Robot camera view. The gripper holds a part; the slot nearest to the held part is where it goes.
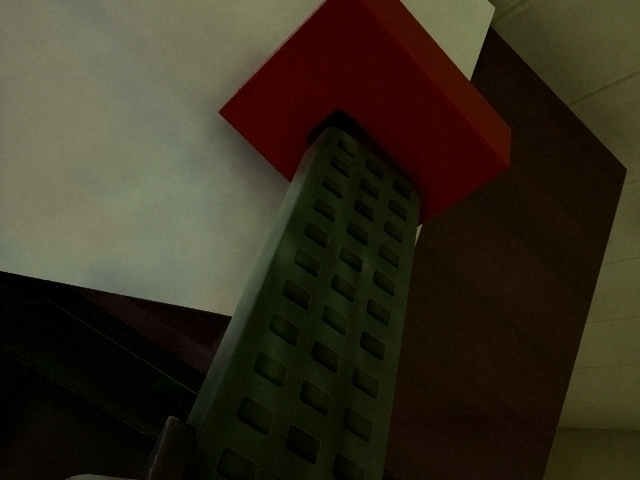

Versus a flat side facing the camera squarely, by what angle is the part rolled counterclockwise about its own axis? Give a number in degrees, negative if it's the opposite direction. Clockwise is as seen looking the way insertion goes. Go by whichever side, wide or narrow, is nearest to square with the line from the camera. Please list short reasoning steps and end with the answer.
Across its leading end, its midline runs from (323, 139) to (402, 199)
Square to the camera, that would run from (315, 156) to (412, 184)
So it's rolled about 25° clockwise
Final answer: -25

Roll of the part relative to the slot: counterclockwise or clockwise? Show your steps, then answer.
Across its leading end, its midline runs from (323, 139) to (402, 199)
Matched to the slot, that would run from (328, 135) to (397, 203)
So it's rolled about 7° counterclockwise
Final answer: counterclockwise

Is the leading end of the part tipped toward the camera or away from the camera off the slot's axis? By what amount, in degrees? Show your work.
If it were straight, the part would be seen about 31° from end-on
It's seen about 33° from end-on
Its back end leans 33 - 31 = 2° away from the camera, so its leading end points toward the camera
Final answer: toward, 2°

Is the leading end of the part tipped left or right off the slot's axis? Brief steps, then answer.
Leading end at (363, 170)
50 mm back along its center line: (340, 250)
If it were straight, that would be at (332, 245)
The difference has a component of 9.1 px right
At about 3.08 px/mm, that's 9.1 / 3.08 = 3.0 mm
Its back end leans asin(3.0 / 50) = 3° that way, so its leading end points left
Final answer: left

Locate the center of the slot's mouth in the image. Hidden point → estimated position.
(363, 167)

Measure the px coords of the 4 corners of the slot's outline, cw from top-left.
(300, 139), (340, 104), (426, 195), (384, 223)

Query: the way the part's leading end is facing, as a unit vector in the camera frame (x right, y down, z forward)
[0.20, -0.61, 0.77]

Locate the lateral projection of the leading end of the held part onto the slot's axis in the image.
(362, 170)

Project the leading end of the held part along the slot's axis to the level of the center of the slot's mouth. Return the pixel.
(365, 167)
